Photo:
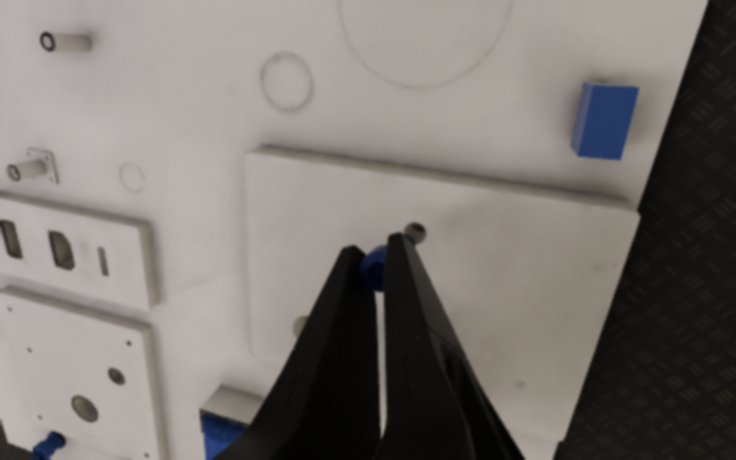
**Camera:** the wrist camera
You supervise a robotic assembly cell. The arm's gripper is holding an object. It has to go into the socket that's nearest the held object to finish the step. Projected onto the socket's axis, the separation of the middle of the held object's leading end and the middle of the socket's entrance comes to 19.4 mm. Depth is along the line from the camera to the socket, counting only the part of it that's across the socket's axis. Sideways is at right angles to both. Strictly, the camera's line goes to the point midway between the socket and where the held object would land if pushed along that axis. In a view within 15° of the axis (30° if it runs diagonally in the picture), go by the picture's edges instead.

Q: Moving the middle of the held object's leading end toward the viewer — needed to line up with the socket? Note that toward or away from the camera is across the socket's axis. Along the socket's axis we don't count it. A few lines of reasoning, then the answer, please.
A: Leading end at (404, 244), socket at (414, 233)
Gap along the axis ≈ 19.4 mm
Pushed straight in, it lands at (414, 226)
Its miss has a component of 6.4 px toward the viewer
Scale that way ≈ 2.34 px/mm
Offset = 6.4 / 2.34 = 2.7 mm
Answer: no
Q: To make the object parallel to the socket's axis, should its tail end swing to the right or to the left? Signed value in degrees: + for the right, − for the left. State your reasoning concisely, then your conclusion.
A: Leading end at (404, 244)
20 mm back along its center line: (387, 264)
If it were straight, that would be at (391, 269)
The difference has a component of 5.8 px to the left
At about 3.23 px/mm, that's 5.8 / 3.23 = 1.8 mm
Its tail end leans asin(1.8 / 20) = 5° that way, so its leading end points to the right
Answer: +5
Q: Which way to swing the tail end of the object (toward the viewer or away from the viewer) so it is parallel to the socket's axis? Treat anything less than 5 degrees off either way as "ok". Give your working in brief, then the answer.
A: If it were straight, the object would be seen about 26° from end-on
It's seen about 23° from end-on
Its tail end leans 26 - 23 = 3° toward the viewer, so its leading end points away from the viewer
Answer: ok
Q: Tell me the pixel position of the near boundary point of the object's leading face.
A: (409, 235)
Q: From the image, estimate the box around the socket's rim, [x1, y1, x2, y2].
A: [403, 222, 426, 244]
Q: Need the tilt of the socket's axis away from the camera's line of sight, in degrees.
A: 24
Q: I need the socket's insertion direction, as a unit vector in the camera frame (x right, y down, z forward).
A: [0.28, -0.35, 0.89]
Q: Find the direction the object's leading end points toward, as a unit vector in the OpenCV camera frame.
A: [0.34, -0.27, 0.90]
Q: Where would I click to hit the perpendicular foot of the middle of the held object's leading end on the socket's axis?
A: (404, 253)
